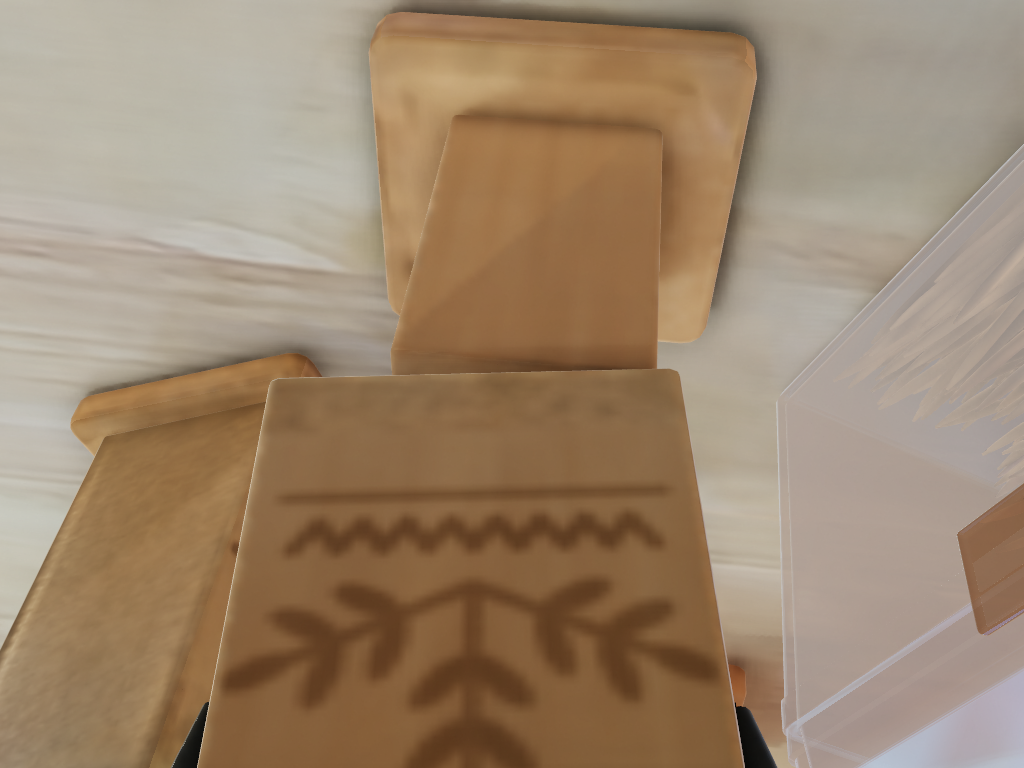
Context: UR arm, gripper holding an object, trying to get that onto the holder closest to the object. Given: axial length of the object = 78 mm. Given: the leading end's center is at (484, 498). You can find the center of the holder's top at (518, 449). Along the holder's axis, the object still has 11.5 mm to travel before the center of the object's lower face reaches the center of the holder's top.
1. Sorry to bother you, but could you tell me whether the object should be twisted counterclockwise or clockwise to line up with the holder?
Clockwise
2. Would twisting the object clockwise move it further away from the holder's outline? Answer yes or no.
No
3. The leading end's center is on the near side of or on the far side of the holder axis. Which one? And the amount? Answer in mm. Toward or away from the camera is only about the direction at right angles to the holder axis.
4 mm to the near side
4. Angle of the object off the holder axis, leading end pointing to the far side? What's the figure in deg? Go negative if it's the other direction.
0
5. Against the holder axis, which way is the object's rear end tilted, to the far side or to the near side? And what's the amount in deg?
0°
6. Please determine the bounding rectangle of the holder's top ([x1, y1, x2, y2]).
[386, 348, 660, 536]
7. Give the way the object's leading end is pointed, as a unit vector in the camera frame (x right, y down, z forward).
[-0.01, -0.72, 0.69]
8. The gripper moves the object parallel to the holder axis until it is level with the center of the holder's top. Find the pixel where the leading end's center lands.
(495, 425)
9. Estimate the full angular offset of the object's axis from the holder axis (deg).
7
